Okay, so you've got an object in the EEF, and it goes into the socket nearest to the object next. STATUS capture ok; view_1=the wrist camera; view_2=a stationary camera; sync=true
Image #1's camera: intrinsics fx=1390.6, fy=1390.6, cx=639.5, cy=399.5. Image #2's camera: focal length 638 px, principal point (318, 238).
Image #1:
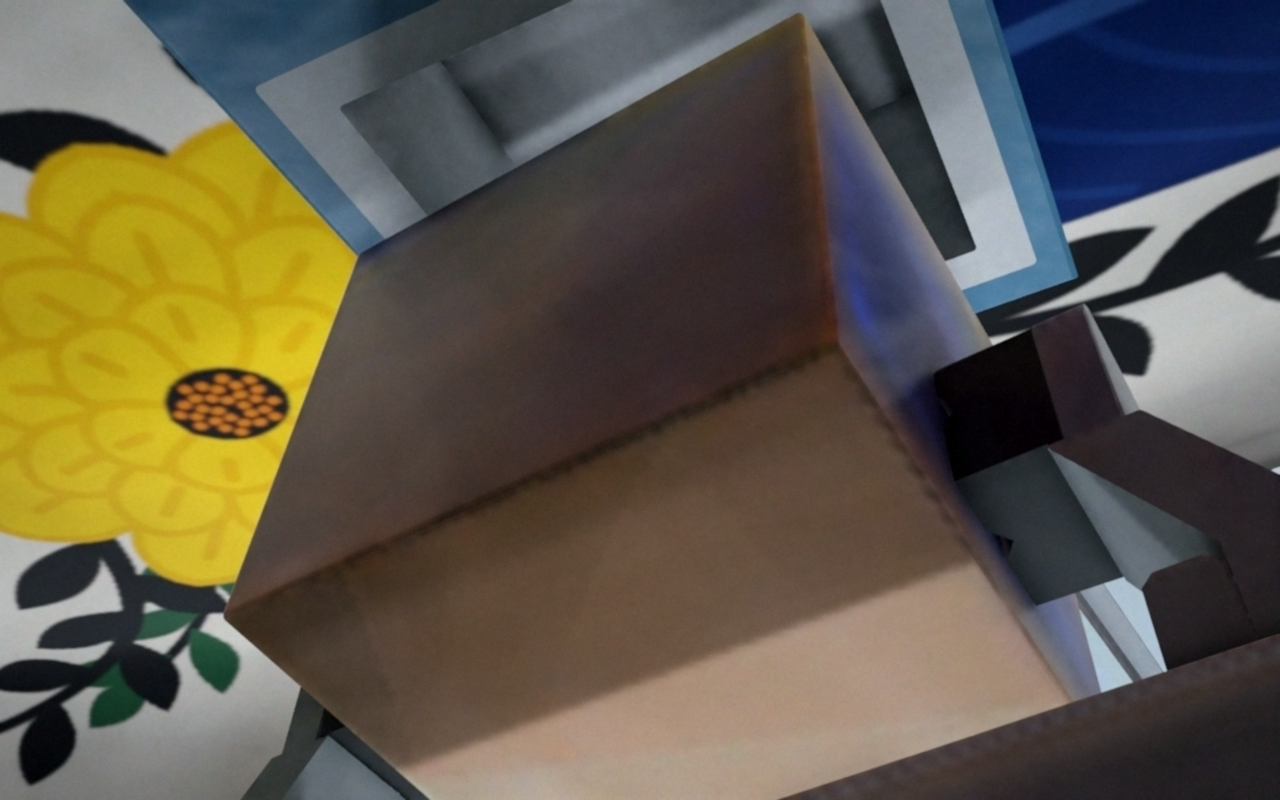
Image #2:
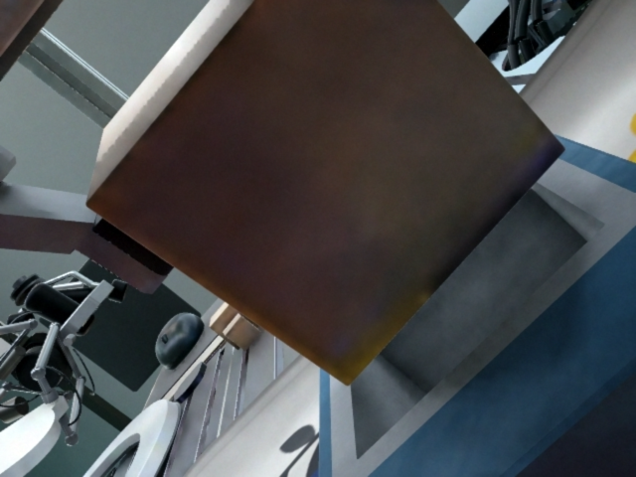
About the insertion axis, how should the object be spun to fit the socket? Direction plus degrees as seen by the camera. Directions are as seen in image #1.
CW 6.9°
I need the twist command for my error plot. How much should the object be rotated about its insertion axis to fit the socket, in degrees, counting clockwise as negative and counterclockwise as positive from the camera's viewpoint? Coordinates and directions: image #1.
-6.9°
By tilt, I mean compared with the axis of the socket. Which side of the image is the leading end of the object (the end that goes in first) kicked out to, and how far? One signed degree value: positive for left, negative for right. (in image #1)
-5.8°
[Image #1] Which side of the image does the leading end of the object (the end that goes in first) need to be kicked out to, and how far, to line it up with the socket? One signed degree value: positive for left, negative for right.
5.8°
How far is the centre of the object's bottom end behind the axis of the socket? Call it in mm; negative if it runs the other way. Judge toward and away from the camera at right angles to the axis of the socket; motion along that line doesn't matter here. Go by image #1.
9.0
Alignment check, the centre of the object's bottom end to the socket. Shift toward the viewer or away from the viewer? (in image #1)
Toward
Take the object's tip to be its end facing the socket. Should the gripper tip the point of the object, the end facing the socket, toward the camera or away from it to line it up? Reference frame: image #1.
Toward the camera
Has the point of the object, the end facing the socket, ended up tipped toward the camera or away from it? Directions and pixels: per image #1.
Away from it
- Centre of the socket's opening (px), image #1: (682, 184)
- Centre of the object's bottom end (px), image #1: (699, 327)
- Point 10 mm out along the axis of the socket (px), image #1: (691, 241)
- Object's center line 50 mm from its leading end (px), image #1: (691, 643)
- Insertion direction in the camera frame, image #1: [-0.08, -0.77, 0.63]
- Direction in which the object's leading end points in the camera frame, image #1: [0.05, -0.63, 0.78]
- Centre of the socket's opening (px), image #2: (442, 287)
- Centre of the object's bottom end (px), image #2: (396, 220)
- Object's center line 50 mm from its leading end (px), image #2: (224, 67)
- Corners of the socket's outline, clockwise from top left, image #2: (504, 162), (606, 224), (356, 460), (345, 325)
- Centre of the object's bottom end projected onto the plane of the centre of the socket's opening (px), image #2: (445, 264)
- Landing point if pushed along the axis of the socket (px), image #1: (685, 236)
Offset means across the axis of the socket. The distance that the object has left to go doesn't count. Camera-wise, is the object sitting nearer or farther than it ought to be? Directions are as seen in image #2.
farther
